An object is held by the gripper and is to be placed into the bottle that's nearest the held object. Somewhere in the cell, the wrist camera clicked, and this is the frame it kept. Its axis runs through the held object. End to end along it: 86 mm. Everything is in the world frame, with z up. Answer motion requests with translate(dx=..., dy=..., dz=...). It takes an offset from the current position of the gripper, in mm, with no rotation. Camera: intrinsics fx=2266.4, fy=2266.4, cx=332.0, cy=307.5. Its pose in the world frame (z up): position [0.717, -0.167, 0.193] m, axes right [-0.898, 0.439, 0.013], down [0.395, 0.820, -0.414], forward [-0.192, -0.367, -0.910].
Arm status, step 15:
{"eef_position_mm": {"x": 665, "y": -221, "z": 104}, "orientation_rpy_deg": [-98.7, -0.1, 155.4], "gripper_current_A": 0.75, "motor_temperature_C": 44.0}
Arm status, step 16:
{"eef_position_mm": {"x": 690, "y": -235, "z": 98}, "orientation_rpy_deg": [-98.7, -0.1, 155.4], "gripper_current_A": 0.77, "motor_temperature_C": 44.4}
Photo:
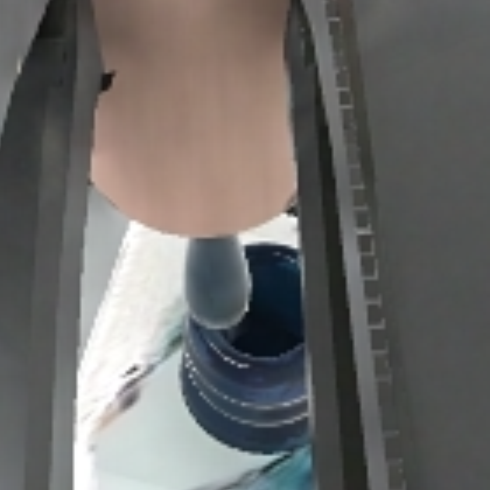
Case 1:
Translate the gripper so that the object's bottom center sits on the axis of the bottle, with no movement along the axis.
translate(dx=-4, dy=0, dz=0)
